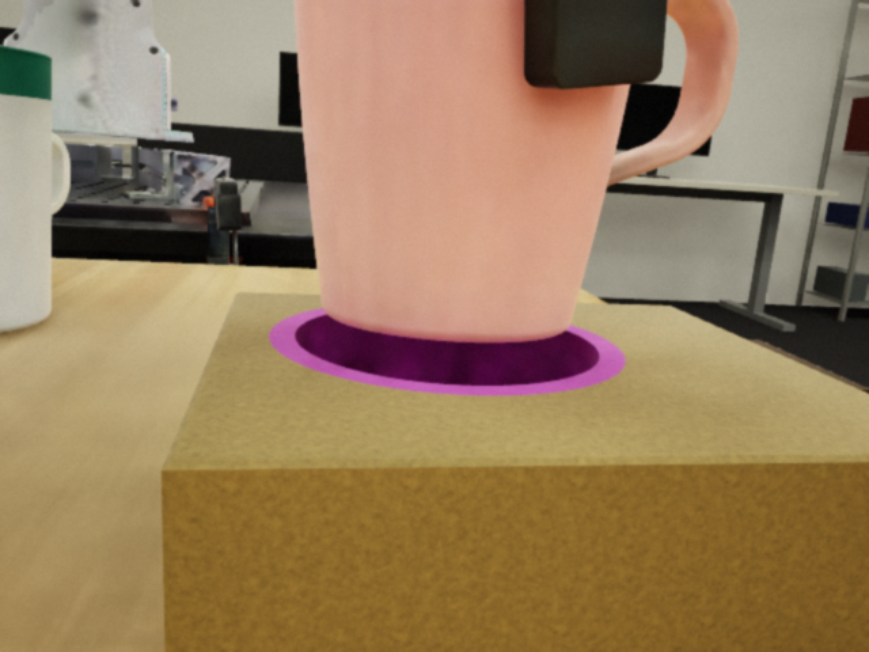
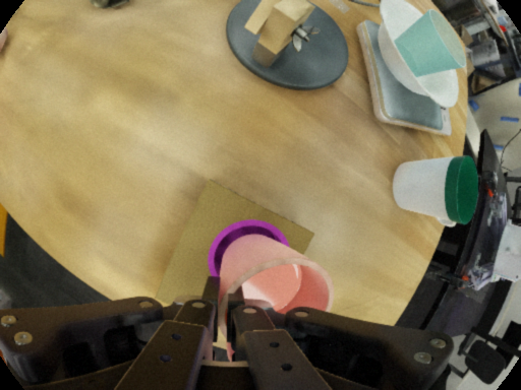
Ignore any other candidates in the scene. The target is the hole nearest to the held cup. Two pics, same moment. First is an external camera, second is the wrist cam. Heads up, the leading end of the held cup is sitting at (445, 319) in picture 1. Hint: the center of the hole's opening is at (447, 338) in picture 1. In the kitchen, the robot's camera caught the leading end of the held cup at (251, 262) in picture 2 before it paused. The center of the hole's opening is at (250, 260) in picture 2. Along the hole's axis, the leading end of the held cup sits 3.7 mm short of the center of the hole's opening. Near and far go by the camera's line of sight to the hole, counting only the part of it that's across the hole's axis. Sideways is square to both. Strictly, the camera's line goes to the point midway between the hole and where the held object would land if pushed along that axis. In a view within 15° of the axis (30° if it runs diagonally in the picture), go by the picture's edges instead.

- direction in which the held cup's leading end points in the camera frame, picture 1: [-0.07, 0.98, 0.17]
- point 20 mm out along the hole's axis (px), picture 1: (454, 235)
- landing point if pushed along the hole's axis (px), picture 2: (251, 260)
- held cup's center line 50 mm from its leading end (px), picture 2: (271, 296)
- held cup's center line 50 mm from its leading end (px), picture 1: (465, 47)

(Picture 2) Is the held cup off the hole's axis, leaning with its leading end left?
yes

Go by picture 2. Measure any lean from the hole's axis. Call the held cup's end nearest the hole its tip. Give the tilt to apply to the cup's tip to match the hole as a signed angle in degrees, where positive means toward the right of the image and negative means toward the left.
+2°

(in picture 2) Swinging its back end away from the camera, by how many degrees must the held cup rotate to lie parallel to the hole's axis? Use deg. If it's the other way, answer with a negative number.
-3
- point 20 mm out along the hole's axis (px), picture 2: (255, 271)
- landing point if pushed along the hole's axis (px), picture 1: (444, 338)

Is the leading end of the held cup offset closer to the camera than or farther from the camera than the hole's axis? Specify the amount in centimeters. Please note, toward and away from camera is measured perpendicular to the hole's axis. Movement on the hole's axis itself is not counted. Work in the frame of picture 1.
farther, 0.01 cm
